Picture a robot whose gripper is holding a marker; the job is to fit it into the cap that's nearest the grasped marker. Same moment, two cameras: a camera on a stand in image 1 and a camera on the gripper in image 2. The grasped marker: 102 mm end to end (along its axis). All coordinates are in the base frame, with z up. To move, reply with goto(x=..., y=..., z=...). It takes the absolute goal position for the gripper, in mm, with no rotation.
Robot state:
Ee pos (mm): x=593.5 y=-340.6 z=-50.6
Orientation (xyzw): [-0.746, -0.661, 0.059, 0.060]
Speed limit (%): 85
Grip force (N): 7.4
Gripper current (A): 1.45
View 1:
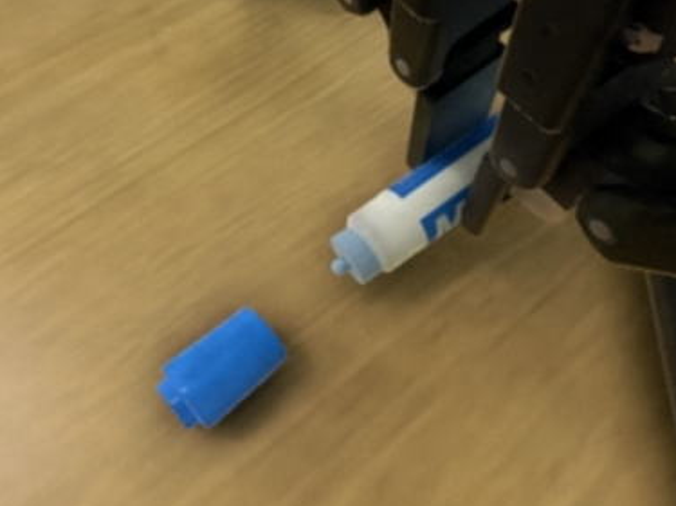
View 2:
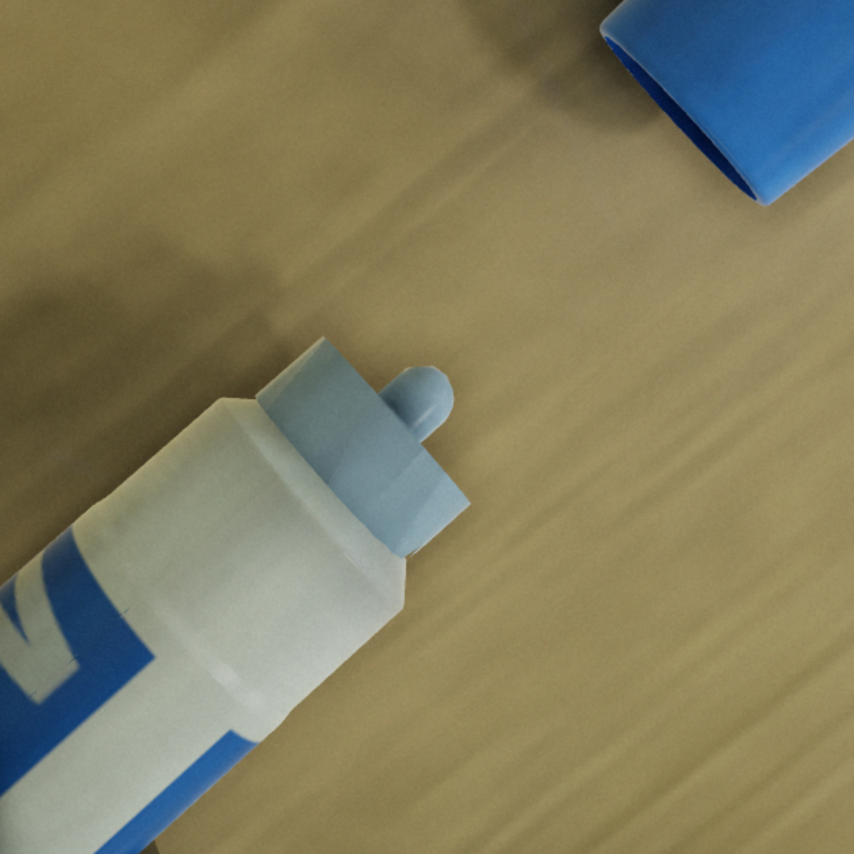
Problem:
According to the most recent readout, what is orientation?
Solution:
[-0.746, -0.661, 0.059, 0.060]
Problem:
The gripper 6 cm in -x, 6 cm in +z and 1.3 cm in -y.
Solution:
goto(x=533.5, y=-353.6, z=9.4)
